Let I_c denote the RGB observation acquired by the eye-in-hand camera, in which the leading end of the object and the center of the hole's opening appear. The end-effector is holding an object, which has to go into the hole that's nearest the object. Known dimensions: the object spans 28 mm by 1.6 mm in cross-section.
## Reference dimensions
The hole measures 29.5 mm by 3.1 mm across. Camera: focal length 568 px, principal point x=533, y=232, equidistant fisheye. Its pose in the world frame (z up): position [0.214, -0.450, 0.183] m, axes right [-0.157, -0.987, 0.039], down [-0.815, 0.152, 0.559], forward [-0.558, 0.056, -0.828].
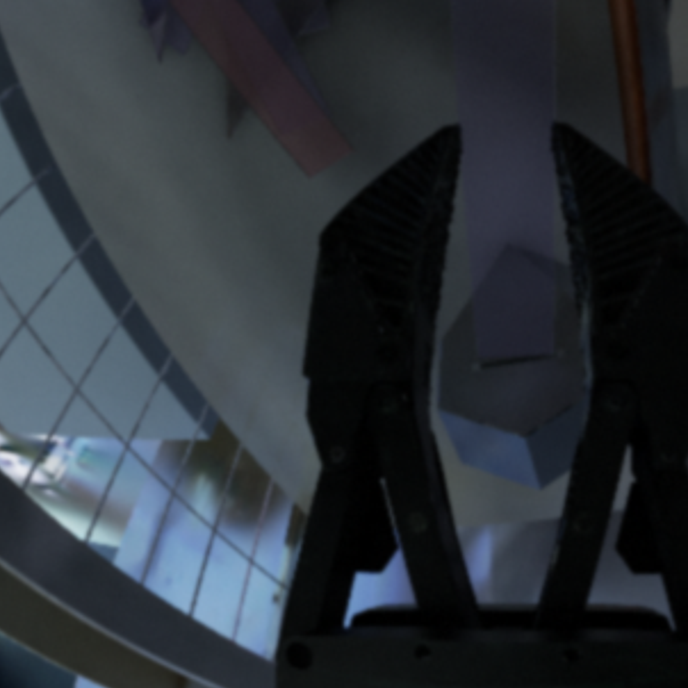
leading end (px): x=515, y=356
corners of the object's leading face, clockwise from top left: x=478, y=356, x=553, y=353, x=553, y=356, x=478, y=359
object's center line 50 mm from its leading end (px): x=511, y=242
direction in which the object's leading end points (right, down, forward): [0.01, 0.86, 0.50]
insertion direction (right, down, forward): [0.15, 0.82, 0.56]
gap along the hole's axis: 2.6 mm
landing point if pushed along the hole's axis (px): x=517, y=361
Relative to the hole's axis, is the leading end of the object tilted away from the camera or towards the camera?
towards
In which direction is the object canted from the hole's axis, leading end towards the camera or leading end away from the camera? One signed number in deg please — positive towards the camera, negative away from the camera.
2
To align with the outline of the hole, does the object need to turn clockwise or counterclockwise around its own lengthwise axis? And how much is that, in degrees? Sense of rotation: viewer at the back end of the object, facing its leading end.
counterclockwise, 1°
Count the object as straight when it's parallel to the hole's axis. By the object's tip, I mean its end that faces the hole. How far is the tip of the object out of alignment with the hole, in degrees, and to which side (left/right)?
9 degrees, left
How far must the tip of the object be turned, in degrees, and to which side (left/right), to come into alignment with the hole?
9 degrees, right
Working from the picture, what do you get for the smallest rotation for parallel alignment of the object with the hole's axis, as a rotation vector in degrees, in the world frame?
[0, -4, 8]
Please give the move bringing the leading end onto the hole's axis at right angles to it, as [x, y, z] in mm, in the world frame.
[0.0, -0.4, -0.5]
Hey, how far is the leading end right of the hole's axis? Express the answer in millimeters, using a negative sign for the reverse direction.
-0.4
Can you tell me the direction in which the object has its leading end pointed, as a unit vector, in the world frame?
[-0.99, 0.15, 0.07]
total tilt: 9°
